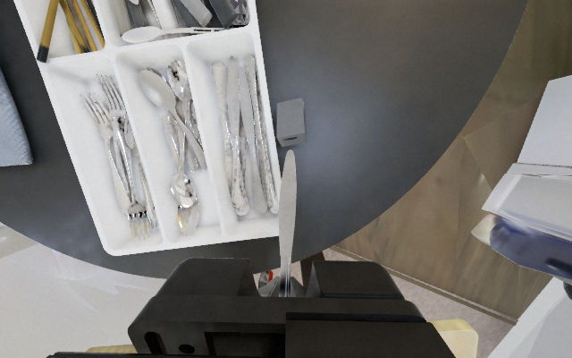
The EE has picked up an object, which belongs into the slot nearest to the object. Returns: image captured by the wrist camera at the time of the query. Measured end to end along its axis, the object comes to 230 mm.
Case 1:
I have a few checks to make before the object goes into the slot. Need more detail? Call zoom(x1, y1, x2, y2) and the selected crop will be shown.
zoom(230, 100, 330, 200)
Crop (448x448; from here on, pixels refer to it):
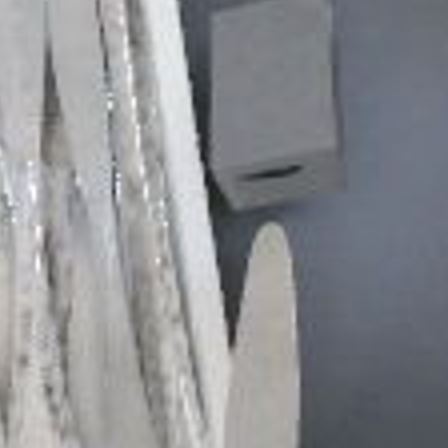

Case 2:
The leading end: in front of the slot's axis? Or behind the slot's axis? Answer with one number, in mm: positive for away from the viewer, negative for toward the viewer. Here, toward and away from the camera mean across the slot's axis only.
-5.6

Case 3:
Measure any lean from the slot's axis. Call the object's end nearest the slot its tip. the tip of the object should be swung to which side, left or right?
left

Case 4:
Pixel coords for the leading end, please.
[270, 223]

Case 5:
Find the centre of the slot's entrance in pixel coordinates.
[268, 174]

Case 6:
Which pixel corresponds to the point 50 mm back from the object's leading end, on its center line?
[264, 409]

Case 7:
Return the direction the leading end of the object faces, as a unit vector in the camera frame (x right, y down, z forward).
[0.04, -0.93, 0.37]

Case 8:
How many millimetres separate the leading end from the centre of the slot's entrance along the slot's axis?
18.8 mm

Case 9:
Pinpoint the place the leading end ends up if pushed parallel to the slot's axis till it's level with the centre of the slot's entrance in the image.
[269, 162]
